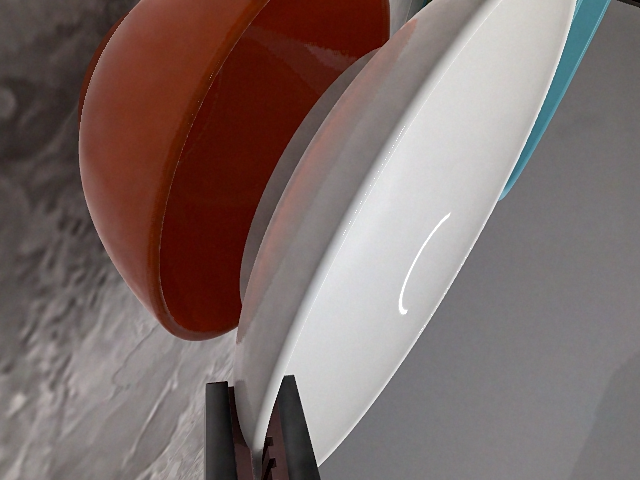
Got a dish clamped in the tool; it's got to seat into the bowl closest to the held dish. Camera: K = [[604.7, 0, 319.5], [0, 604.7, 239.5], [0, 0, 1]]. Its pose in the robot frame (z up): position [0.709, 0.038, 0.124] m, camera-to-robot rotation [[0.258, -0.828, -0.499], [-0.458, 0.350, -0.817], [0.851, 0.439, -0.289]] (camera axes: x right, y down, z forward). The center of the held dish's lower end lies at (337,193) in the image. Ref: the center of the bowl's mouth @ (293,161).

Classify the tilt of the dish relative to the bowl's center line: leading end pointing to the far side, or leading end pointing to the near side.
far side
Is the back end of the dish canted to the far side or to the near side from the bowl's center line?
near side
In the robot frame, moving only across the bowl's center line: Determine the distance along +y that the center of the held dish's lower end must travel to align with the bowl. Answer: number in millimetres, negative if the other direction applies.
+6.0
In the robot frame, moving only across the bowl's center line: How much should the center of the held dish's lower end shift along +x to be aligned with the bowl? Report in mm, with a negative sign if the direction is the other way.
+5.8
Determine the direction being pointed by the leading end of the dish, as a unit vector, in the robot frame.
[0.02, -0.06, -1.00]
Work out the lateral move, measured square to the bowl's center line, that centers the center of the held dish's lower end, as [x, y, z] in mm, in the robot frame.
[5.8, 6.0, 0.0]
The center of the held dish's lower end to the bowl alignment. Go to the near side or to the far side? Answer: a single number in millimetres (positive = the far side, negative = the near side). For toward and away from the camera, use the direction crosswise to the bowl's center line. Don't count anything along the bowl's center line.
-7.9
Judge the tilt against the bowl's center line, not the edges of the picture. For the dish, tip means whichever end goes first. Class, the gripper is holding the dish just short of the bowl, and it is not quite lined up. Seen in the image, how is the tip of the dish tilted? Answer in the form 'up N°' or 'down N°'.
up 3°
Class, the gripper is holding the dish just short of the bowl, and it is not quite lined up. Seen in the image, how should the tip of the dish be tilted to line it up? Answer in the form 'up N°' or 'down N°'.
down 3°
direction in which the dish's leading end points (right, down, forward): [-0.81, -0.48, 0.33]
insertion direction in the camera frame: [-0.85, -0.44, 0.29]
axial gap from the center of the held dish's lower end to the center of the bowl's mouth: 13.3 mm
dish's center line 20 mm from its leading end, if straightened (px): (399,223)
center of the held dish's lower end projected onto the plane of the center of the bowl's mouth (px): (299,174)
